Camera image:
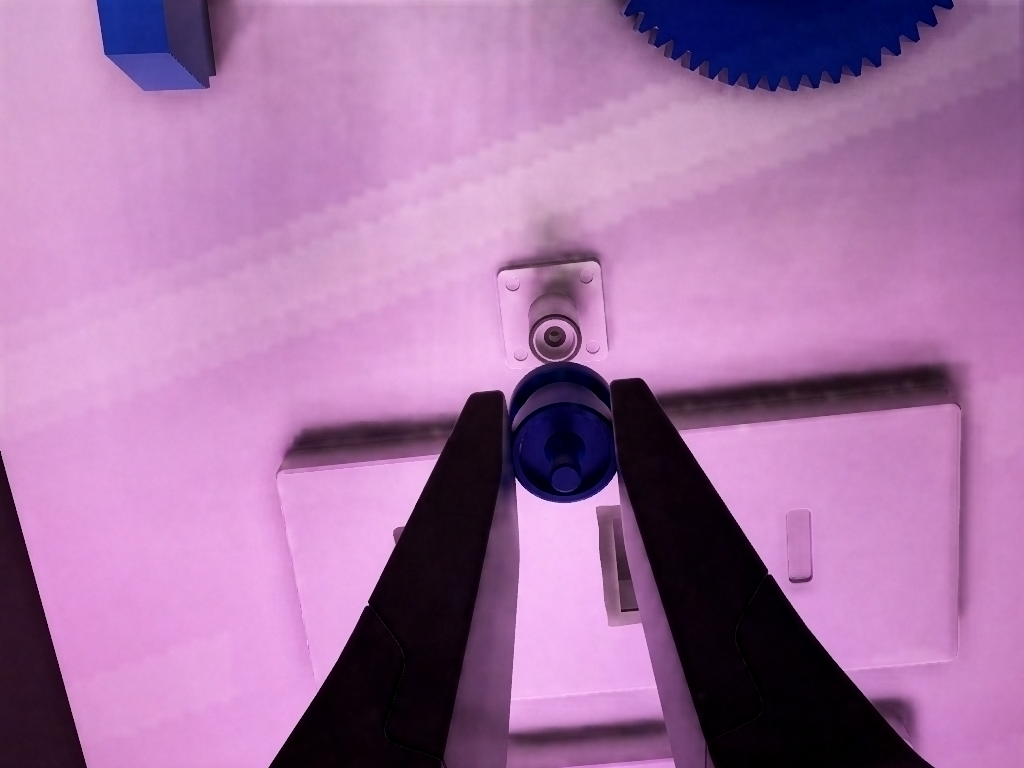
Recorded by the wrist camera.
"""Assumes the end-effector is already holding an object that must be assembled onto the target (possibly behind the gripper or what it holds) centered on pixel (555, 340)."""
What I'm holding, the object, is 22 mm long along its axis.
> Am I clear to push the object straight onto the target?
No. Shift the object 2 mm nearer to the camera. Then slide it straight on.
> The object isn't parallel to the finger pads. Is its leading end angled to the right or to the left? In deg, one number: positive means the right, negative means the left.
-0.9
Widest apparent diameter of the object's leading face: 109 px
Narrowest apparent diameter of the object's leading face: 99 px
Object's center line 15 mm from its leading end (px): (564, 454)
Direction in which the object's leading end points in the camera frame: [0.02, -0.34, 0.94]
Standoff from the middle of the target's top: 27 mm
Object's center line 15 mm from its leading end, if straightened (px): (566, 451)
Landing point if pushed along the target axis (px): (557, 353)
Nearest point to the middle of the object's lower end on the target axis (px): (559, 396)
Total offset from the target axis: 2 mm
